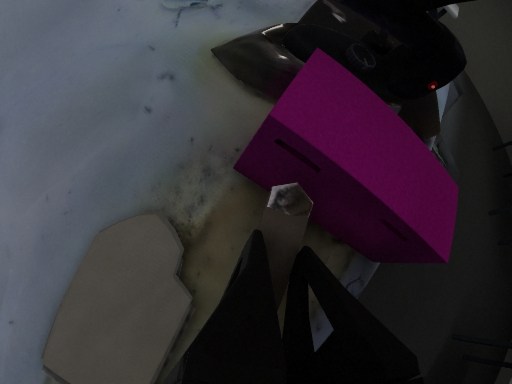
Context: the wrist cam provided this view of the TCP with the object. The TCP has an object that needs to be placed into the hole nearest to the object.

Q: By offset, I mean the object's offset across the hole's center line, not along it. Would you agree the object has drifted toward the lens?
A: No
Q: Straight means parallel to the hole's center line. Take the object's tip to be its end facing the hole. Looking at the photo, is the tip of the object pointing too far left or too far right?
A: It's pointing too far left.
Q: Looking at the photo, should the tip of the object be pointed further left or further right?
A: It should be pointed further right.
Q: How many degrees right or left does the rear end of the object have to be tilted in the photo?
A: 11° left.
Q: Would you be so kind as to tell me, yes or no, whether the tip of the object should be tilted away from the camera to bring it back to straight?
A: Yes
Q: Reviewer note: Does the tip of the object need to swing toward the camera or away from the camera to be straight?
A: The tip needs to swing 11° away from the camera.
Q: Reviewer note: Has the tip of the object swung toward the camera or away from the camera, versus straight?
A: The tip has swung 11° toward the camera.
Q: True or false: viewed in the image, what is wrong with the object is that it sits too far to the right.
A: True
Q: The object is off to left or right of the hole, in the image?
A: Right
